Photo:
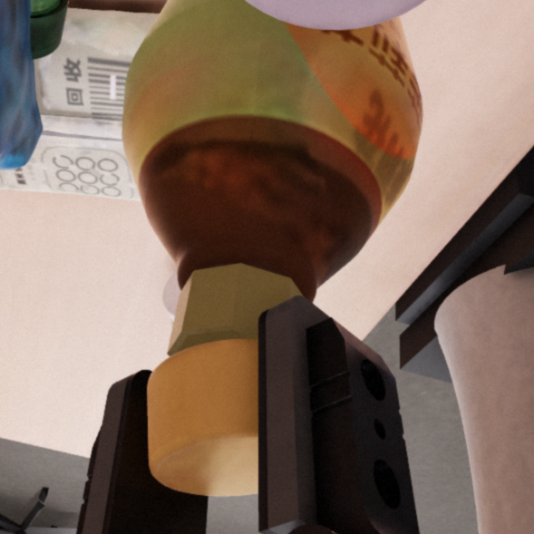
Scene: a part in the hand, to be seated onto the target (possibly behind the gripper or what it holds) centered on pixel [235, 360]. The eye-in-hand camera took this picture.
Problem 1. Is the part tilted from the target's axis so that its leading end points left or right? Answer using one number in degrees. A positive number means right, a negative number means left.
-12
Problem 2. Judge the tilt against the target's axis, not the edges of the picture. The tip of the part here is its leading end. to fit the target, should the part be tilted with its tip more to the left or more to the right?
right
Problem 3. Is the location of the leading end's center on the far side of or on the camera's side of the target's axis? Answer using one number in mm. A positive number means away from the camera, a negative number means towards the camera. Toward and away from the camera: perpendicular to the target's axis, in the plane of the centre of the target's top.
-0.3
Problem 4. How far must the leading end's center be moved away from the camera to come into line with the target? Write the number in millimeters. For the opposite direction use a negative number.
0.3
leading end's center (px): (233, 377)
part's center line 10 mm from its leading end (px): (237, 431)
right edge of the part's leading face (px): (317, 374)
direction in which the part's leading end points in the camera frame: [-0.07, -0.75, 0.66]
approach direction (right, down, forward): [0.13, -0.75, 0.65]
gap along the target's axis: 3.4 mm
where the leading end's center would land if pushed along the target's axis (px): (235, 359)
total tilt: 12°
